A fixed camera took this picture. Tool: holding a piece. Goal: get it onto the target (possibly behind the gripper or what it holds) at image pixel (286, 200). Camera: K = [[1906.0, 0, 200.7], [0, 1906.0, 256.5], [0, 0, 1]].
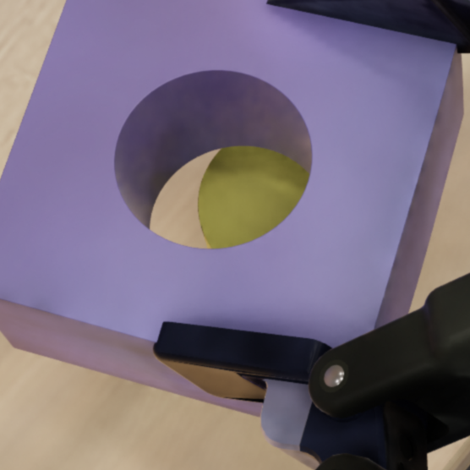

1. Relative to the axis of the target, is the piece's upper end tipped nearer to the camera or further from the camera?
Further

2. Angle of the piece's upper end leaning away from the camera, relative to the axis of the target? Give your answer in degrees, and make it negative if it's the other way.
2

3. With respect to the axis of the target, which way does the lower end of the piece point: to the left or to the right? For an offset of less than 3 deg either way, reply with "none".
Right

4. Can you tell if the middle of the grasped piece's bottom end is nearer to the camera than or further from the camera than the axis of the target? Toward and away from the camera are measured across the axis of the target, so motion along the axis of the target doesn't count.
Nearer

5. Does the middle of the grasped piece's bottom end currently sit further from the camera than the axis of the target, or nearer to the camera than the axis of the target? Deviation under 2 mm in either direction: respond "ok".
Nearer

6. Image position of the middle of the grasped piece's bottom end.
(239, 228)

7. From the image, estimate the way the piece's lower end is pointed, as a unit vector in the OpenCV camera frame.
[0.14, 0.34, 0.93]

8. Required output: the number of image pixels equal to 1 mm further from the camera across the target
4.4

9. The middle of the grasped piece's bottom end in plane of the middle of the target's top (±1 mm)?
No

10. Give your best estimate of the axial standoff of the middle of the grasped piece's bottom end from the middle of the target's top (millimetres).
16.4

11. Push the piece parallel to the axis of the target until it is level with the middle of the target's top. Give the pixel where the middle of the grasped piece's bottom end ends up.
(241, 253)

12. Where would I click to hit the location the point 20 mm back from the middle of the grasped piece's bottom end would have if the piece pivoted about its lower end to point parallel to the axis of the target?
(235, 195)
